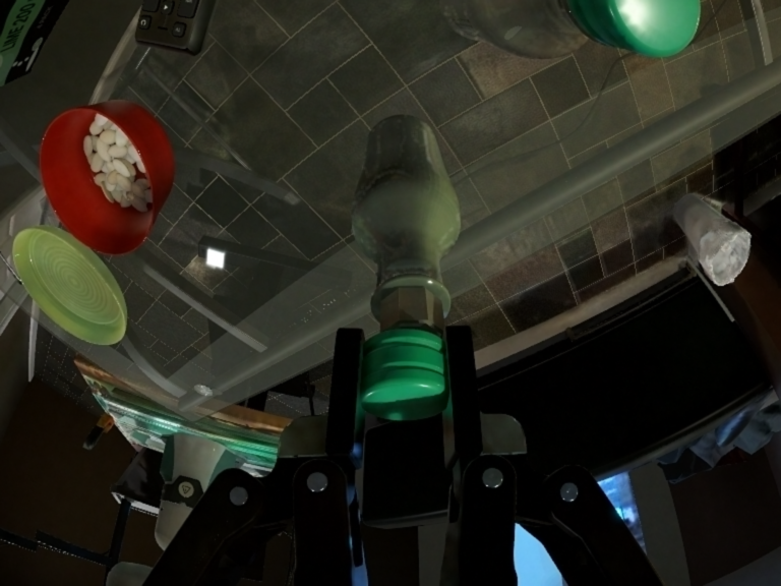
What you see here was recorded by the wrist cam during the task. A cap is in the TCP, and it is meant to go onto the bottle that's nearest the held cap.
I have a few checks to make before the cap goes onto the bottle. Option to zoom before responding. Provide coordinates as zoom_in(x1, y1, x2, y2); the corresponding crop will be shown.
zoom_in(330, 280, 470, 420)
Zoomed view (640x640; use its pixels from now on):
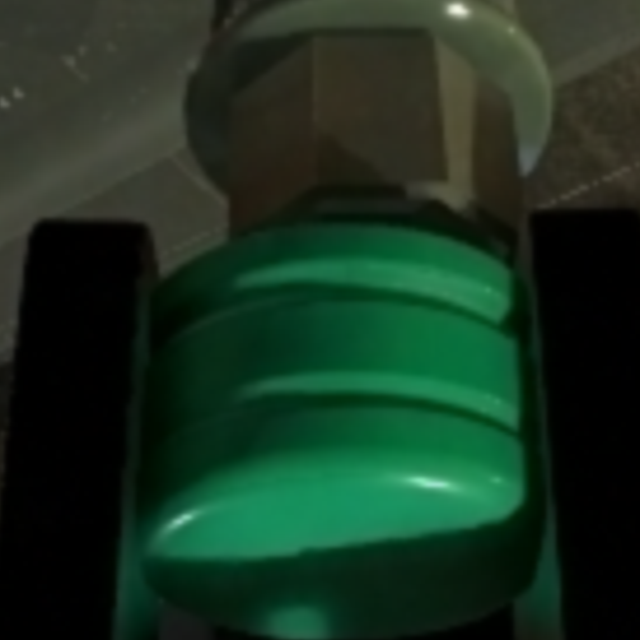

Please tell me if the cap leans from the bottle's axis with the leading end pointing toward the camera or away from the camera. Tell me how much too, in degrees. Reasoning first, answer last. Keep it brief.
Leading end at (340, 335)
10 mm back along its center line: (342, 473)
If it were straight, that would be at (343, 466)
The difference has a component of 7.3 px away from the camera
At about 8.55 px/mm, that's 7.3 / 8.55 = 0.9 mm
Its tail end leans asin(0.9 / 10) = 5° that way, so its leading end points toward the camera
Answer: toward, 5 degrees
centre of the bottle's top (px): (376, 282)
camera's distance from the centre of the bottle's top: 10.6 cm
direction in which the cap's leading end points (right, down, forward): [0.01, -0.75, 0.66]
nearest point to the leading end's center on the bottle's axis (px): (379, 331)
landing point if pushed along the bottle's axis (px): (338, 285)
